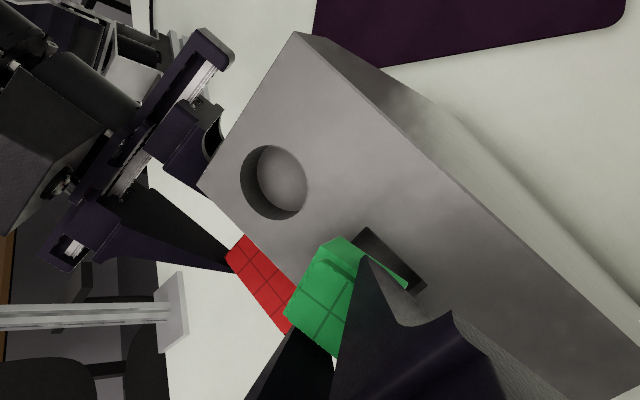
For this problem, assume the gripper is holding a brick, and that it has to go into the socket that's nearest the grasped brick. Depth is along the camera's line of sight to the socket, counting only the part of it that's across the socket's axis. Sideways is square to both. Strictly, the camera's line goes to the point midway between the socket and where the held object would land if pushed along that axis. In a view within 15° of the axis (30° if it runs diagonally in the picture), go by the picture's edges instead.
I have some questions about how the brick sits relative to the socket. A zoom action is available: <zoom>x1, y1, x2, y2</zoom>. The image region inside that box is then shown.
<zoom>290, 160, 490, 360</zoom>
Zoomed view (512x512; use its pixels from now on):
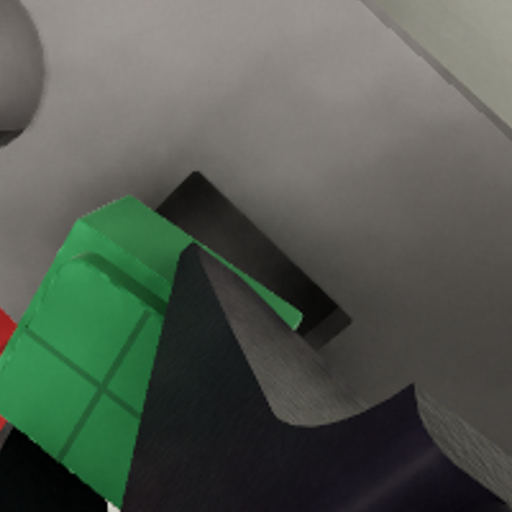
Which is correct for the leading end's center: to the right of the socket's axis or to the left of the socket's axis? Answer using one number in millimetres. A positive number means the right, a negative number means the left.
-3.0
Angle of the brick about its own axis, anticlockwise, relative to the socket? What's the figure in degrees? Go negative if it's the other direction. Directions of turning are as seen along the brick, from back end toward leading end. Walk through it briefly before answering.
Across its leading end, its midline runs from [80, 274] to [250, 398]
Matched to the socket, that would run from [93, 257] to [234, 415]
So it's rolled about 14° anticlockwise
Answer: 14
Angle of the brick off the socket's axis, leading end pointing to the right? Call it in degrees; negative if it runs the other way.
6
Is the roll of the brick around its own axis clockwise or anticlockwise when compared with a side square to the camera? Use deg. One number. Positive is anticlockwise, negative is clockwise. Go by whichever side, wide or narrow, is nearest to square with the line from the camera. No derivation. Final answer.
15
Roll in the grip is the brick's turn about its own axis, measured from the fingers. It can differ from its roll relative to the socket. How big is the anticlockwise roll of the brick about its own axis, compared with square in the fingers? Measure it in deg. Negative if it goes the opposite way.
16
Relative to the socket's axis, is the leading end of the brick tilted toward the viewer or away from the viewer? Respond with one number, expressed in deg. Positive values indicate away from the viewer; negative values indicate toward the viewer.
8
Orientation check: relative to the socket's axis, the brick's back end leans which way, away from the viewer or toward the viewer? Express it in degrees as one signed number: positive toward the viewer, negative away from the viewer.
8
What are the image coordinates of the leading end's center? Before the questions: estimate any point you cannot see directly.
[162, 334]
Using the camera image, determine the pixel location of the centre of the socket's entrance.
[205, 306]
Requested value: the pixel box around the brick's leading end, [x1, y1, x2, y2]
[36, 192, 305, 477]
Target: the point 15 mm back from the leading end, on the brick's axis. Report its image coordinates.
[127, 366]
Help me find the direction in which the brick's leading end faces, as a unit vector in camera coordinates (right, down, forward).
[0.41, -0.09, 0.91]
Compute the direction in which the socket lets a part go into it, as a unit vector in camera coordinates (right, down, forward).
[0.40, -0.27, 0.88]
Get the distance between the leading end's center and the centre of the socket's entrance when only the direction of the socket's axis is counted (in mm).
14.2 mm
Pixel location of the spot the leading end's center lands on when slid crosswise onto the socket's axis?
[178, 347]
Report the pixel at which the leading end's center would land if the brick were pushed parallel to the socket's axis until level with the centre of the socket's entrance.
[190, 295]
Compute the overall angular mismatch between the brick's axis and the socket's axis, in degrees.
10°
